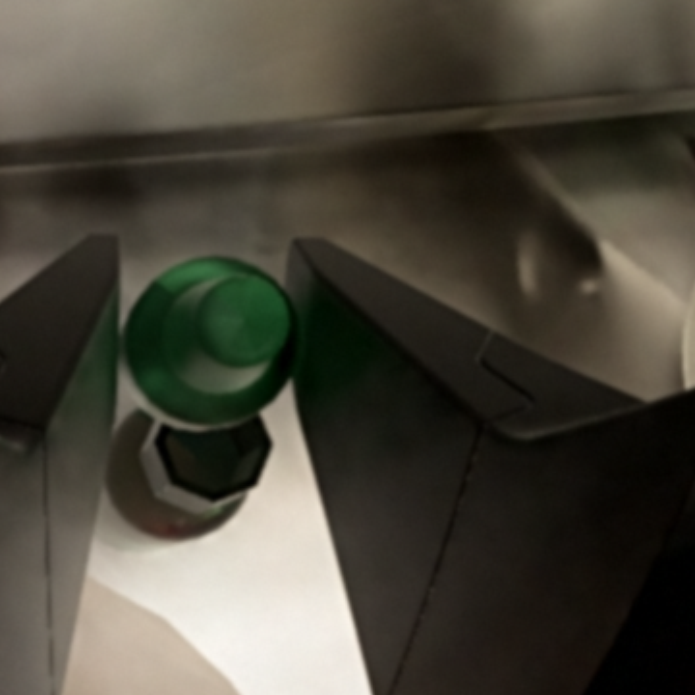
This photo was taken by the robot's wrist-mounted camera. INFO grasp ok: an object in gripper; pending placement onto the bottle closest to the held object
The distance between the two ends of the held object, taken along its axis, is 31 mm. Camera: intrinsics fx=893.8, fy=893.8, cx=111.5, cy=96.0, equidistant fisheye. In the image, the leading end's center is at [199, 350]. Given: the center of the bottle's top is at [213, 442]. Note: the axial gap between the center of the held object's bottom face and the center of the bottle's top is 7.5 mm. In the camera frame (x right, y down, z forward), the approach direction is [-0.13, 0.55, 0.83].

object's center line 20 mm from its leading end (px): [216, 330]
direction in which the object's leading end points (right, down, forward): [0.01, 0.38, 0.92]
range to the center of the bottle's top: 11.9 cm
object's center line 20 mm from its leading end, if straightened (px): [241, 294]
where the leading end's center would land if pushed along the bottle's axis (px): [186, 367]

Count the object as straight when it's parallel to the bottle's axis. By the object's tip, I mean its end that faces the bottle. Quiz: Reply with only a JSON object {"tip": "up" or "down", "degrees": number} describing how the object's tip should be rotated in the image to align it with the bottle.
{"tip": "down", "degrees": 11}

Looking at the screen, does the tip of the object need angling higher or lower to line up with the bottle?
Lower

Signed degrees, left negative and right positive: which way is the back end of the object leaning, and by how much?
-8°

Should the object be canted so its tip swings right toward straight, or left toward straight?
Left

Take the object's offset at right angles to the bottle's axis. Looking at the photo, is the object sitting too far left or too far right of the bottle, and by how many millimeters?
Too far left, 3 mm

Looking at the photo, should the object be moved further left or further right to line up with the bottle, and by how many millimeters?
Further right, 3 mm

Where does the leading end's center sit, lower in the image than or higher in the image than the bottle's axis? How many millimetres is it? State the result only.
higher, 10 mm
